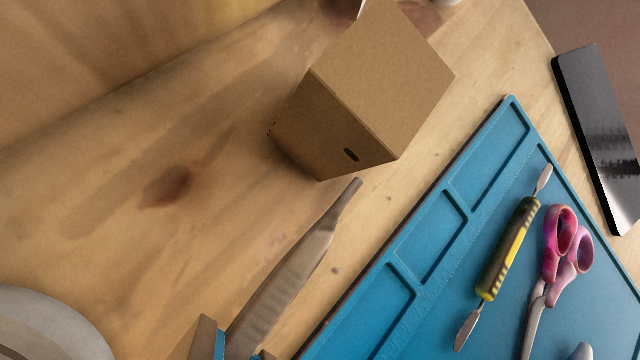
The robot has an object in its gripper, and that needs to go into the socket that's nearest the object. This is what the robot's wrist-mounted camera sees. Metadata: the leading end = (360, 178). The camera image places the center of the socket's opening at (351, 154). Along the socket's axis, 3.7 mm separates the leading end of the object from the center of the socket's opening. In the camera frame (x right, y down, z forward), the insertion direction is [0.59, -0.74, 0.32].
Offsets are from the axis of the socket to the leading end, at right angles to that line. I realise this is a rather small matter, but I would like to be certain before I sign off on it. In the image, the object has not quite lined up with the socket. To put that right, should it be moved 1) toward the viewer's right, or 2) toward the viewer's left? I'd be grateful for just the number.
2
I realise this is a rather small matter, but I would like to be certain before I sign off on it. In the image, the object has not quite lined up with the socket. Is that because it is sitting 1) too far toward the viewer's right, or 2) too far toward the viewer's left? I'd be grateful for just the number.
1
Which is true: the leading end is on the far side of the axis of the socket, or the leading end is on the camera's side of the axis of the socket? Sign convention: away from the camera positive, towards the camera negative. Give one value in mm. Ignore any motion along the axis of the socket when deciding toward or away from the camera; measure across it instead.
+3
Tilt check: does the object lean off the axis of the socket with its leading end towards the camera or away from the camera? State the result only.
Towards
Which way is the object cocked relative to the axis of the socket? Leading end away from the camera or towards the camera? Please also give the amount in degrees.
Towards, 7°
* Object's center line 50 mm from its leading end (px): (265, 305)
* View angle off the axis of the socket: 63°
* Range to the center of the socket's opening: 8.9 cm
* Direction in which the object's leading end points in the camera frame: [0.60, -0.77, 0.19]
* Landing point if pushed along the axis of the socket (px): (365, 170)
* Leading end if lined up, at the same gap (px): (345, 162)
